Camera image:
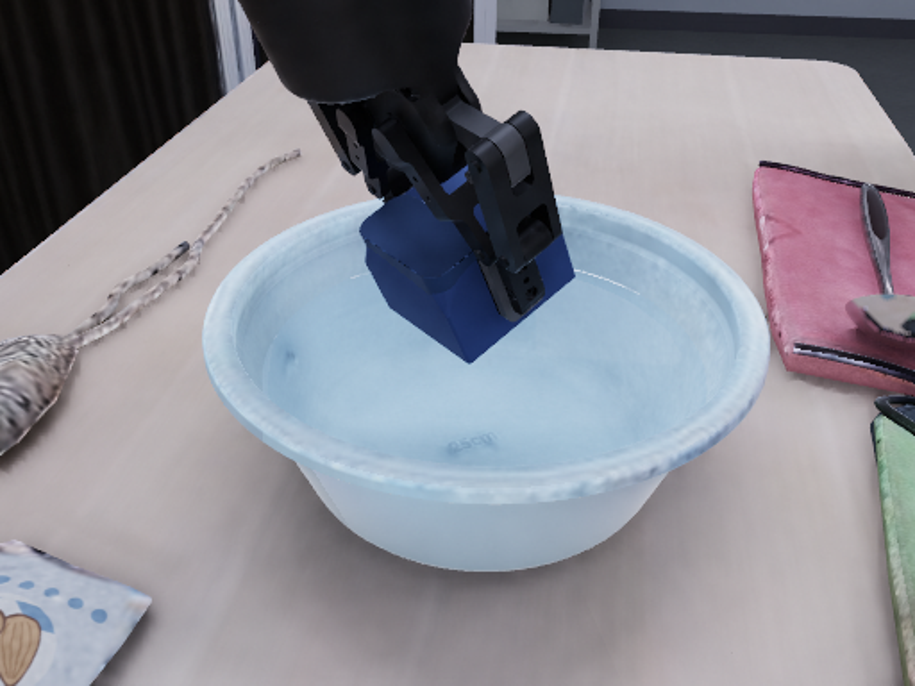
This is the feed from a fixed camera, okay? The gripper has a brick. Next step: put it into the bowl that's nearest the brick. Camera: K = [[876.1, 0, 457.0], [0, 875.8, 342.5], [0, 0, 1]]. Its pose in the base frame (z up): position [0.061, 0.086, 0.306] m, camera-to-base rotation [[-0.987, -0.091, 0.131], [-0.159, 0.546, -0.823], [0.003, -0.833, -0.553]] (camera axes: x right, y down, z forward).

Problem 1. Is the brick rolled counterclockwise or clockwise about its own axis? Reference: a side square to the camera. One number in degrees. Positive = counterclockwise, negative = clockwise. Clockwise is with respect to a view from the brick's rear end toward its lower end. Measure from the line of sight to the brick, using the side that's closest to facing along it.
25
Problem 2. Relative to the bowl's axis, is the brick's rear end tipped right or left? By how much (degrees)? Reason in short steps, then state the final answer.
Lower end at (479,292)
30 mm back along its center line: (460,246)
If it were straight, that would be at (480,235)
The difference has a component of 19.8 px left
At about 2.23 px/mm, that's 19.8 / 2.23 = 8.9 mm
Its rear end leans asin(8.9 / 30) = 17° that way, so its lower end points right
Final answer: left, 17°
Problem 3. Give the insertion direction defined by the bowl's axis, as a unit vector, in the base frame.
[0.00, 0.00, -1.00]
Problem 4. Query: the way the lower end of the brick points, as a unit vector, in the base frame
[-0.26, -0.28, -0.92]
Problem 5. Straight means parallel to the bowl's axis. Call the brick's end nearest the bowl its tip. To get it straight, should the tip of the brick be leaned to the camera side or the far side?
Lean it 15° to the camera side.
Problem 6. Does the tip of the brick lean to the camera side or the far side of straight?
It leans to the far side, by 15°.
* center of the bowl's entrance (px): (484,323)
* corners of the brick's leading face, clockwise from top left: (388,307), (487,226), (576,276), (470,369)
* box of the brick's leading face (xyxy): [388, 226, 576, 369]
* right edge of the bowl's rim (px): (725,328)
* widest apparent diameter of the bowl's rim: 490 px
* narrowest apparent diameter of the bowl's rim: 268 px
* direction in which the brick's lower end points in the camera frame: [0.30, 0.64, 0.71]
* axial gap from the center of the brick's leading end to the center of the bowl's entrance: 16.3 mm
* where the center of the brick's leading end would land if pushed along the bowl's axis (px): (479,321)
